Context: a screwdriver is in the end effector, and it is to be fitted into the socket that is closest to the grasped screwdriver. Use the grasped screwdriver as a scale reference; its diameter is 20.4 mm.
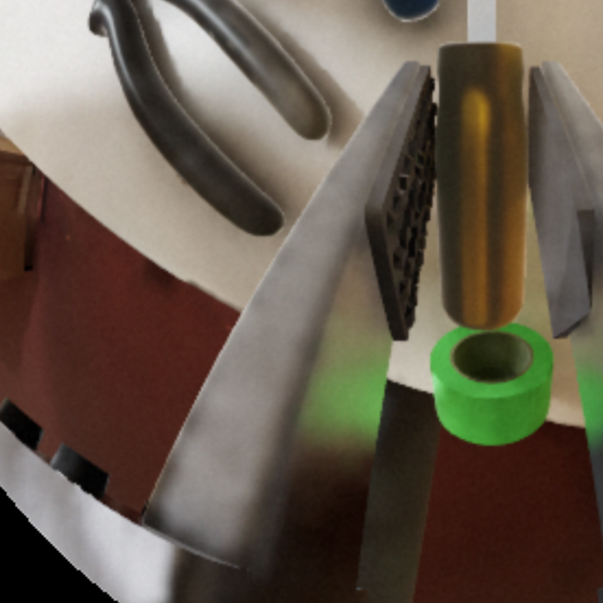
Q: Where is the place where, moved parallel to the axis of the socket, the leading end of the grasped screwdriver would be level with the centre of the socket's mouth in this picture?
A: (484, 362)

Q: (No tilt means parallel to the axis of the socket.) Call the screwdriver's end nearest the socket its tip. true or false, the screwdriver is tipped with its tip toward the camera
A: true

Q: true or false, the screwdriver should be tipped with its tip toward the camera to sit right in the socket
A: false

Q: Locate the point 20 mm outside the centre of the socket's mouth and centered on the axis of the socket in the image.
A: (489, 297)

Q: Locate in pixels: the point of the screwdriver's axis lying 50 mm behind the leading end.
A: (480, 114)

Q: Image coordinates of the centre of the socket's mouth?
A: (491, 355)

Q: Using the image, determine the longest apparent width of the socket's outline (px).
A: 77 px

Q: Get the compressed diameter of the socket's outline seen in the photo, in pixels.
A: 49 px

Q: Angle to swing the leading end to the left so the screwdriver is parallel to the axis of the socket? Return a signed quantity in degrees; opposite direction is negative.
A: -1

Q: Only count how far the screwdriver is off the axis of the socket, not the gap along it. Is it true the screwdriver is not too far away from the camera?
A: Yes

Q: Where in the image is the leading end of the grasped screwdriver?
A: (482, 314)

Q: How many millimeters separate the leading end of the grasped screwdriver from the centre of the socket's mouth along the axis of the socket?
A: 16.8 mm
